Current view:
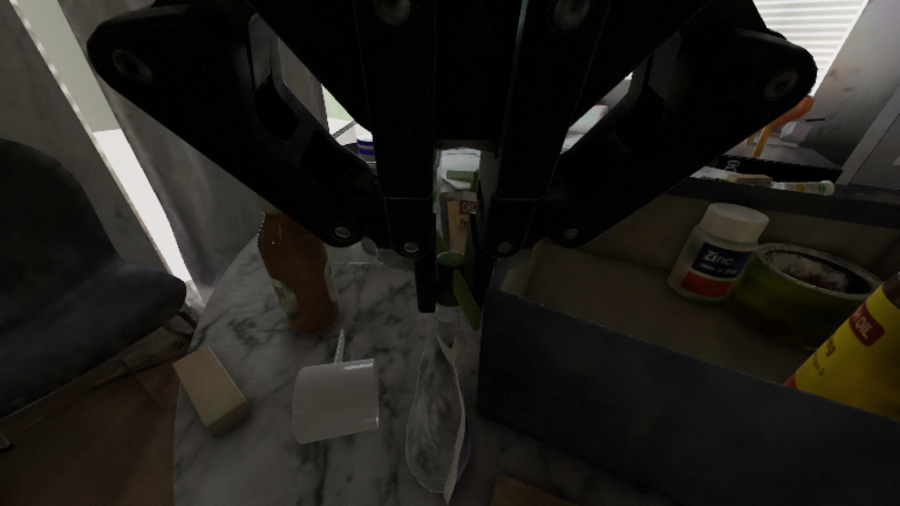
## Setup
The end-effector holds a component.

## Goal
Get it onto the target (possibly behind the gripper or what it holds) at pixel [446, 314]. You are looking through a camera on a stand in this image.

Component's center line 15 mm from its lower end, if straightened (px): (450, 269)
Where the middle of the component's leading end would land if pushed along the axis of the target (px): (449, 314)
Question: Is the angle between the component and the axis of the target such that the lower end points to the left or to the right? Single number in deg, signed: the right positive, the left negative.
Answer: -1
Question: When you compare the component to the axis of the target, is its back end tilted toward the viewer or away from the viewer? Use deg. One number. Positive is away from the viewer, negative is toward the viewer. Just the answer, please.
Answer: 0
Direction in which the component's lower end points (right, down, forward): [-0.03, 0.85, 0.53]
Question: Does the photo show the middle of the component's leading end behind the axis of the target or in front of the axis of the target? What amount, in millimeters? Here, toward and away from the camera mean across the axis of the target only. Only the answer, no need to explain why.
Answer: 0.3 mm behind
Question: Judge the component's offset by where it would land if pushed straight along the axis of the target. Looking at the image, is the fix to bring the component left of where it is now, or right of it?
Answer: The fix is to bring it left.
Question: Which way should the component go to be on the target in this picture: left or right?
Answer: left
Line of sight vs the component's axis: 50 deg
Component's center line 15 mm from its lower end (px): (451, 269)
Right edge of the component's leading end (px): (469, 297)
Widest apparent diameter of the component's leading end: 38 px
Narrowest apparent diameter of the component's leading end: 25 px
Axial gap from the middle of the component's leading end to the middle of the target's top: 10.8 mm
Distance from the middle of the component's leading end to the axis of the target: 1.6 mm
